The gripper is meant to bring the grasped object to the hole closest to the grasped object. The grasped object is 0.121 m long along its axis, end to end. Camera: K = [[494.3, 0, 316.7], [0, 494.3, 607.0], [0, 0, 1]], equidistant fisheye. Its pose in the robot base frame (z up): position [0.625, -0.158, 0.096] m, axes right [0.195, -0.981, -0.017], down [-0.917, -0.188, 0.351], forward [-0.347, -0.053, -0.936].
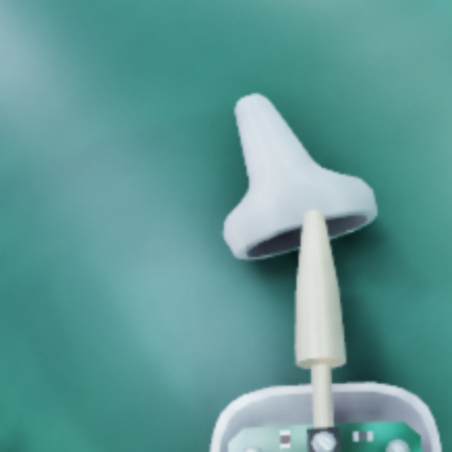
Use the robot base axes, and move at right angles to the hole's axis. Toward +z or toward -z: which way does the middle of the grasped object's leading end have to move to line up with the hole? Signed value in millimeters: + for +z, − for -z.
-13.7
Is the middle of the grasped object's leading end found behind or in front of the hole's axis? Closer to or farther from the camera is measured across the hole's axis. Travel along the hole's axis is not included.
In front
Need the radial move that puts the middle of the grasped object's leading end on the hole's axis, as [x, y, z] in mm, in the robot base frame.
[-0.3, 0.5, -13.7]
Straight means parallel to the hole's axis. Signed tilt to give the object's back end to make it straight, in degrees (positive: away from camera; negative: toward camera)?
+9°
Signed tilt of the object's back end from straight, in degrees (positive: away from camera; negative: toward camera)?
-9°
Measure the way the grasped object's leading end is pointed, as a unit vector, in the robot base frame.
[0.96, 0.24, -0.12]
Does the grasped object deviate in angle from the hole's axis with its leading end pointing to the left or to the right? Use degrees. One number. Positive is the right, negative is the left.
+15
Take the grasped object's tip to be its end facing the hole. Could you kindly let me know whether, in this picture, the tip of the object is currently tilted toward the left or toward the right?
The tip is tilted toward the right.
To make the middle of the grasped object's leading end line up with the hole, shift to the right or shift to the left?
Left
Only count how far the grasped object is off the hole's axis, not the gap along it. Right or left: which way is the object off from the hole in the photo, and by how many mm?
Right, 2.1 mm
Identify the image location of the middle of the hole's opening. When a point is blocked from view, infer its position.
[307, 235]
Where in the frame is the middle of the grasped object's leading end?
[313, 214]
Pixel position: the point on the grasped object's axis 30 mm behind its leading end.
[322, 401]
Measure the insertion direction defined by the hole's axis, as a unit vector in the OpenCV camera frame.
[-0.32, -0.89, -0.33]
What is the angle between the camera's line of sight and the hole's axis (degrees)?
68°
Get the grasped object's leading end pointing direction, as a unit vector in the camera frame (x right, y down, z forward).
[-0.04, -0.97, -0.23]
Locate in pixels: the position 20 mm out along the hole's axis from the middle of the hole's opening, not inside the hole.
[345, 334]
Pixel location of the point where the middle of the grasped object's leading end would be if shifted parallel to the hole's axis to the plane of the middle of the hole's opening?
[308, 201]
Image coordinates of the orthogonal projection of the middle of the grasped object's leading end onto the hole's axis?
[312, 246]
